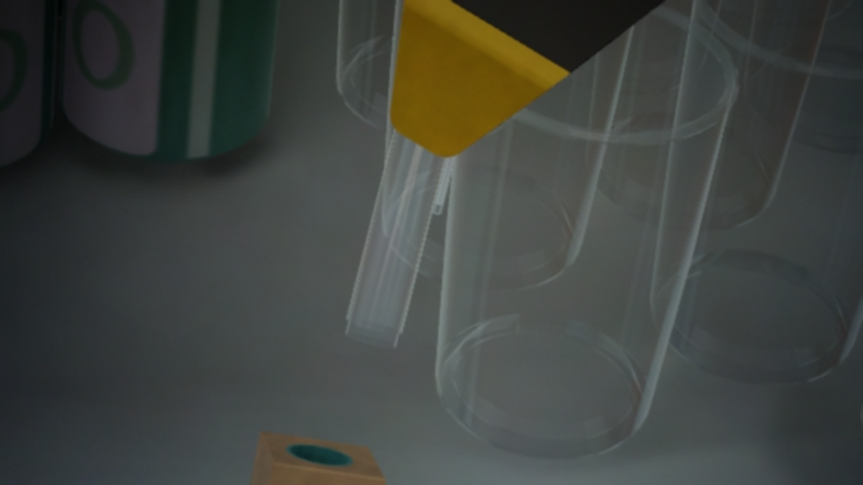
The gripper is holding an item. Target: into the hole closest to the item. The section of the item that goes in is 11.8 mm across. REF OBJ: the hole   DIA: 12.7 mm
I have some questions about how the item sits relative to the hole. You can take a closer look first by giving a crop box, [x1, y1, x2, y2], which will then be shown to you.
[80, 35, 530, 485]
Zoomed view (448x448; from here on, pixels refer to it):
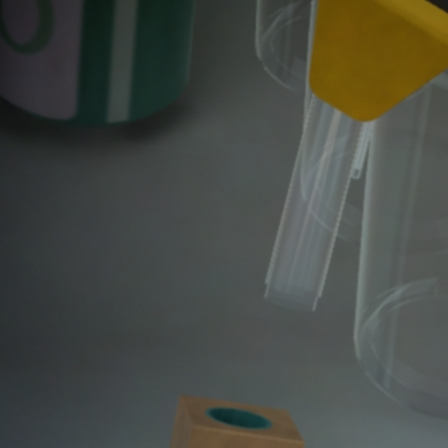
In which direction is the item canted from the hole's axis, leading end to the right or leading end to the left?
Left
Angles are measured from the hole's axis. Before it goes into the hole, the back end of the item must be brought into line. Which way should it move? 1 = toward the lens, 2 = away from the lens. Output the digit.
1
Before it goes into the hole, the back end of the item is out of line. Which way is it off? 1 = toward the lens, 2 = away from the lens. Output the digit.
2
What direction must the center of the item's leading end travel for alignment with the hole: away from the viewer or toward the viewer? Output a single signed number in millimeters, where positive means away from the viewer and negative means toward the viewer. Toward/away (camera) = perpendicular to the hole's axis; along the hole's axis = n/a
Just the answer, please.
2
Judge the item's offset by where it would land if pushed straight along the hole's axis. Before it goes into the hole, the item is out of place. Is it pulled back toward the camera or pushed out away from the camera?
Pulled back
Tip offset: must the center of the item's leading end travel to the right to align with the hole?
No
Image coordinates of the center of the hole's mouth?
(238, 418)
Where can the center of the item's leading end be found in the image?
(289, 304)
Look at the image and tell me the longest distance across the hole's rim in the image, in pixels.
60 px
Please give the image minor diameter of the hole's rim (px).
16 px
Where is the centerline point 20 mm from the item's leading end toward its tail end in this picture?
(312, 210)
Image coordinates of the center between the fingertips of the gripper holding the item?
(331, 103)
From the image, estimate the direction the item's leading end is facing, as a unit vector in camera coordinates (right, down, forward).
[-0.24, 0.96, 0.12]
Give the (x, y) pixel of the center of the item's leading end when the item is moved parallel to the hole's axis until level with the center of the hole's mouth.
(264, 426)
